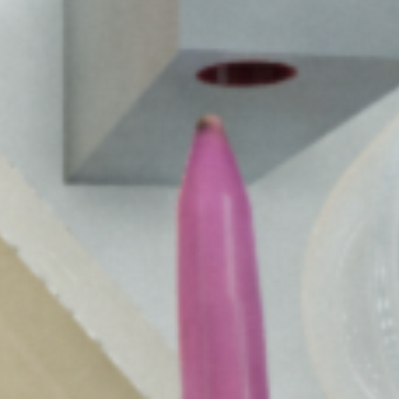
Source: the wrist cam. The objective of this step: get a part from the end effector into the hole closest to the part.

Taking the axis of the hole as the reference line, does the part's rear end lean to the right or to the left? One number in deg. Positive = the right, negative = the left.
2

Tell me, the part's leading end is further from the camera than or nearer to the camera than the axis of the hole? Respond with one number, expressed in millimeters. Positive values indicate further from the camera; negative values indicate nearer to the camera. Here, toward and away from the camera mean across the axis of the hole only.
0

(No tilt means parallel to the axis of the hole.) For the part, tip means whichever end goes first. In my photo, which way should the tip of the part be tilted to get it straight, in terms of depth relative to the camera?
Toward the camera

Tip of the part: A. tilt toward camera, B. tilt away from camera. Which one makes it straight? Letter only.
A
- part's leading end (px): (208, 117)
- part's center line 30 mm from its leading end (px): (220, 325)
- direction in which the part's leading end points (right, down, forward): [-0.01, -0.93, 0.36]
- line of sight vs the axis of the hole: 74°
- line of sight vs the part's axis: 61°
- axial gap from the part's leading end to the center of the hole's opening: 6 mm
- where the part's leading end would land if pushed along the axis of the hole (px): (207, 76)
